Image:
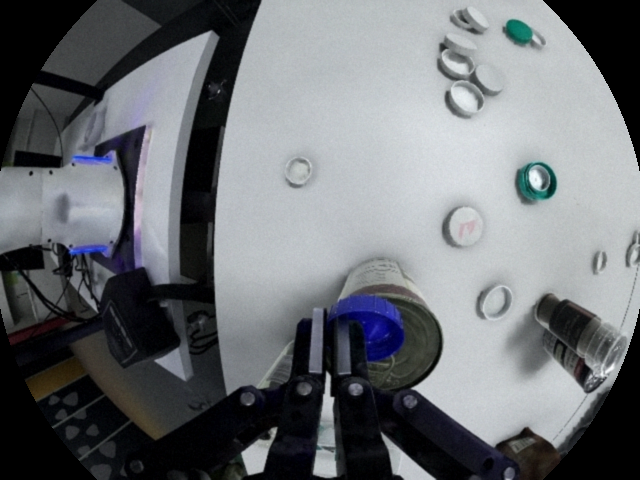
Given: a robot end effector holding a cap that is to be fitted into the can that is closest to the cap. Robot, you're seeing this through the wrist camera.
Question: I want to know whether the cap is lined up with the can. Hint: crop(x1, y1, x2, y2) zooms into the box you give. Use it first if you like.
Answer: crop(140, 100, 520, 480)
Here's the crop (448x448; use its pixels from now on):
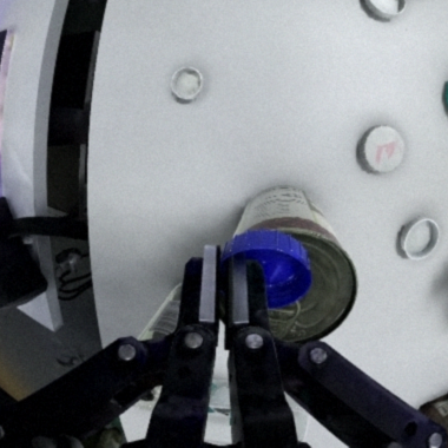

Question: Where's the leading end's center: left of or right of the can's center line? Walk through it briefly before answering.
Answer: Leading end at (264, 261), can at (284, 298)
Gap along the axis ≈ 8.3 mm
Pushed straight in, it lands at (265, 253)
Its miss has a component of 21.5 px left
Scale that way ≈ 2.08 px/mm
Offset = 21.5 / 2.08 = 10.3 mm
Answer: Left

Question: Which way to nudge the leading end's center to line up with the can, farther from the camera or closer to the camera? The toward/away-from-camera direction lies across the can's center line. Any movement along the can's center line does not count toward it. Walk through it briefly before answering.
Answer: Leading end at (264, 261), can at (284, 298)
Gap along the axis ≈ 8.3 mm
Pushed straight in, it lands at (265, 253)
Its miss has a component of 44.3 px closer to the camera
Scale that way ≈ 1.76 px/mm
Offset = 44.3 / 1.76 = 25.2 mm
Answer: Farther

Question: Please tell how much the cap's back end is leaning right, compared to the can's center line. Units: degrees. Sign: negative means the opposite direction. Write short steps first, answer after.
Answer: Leading end at (264, 261)
10 mm back along its center line: (262, 279)
If it were straight, that would be at (262, 273)
The difference has a component of 0.3 px left
At about 2.47 px/mm, that's 0.3 / 2.47 = 0.1 mm
Its back end leans asin(0.1 / 10) = 1° that way, so its leading end points right
Answer: -1

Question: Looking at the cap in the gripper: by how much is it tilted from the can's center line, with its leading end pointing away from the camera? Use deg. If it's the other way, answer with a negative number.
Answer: -19

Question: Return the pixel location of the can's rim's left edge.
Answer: (212, 295)

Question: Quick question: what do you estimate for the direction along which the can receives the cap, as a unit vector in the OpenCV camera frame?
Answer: [0.23, -0.11, 0.97]

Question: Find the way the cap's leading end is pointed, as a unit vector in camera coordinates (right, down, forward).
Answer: [0.22, -0.43, 0.87]

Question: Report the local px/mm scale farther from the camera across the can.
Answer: 1.6

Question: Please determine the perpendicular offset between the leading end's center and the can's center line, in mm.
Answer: 27.2 mm
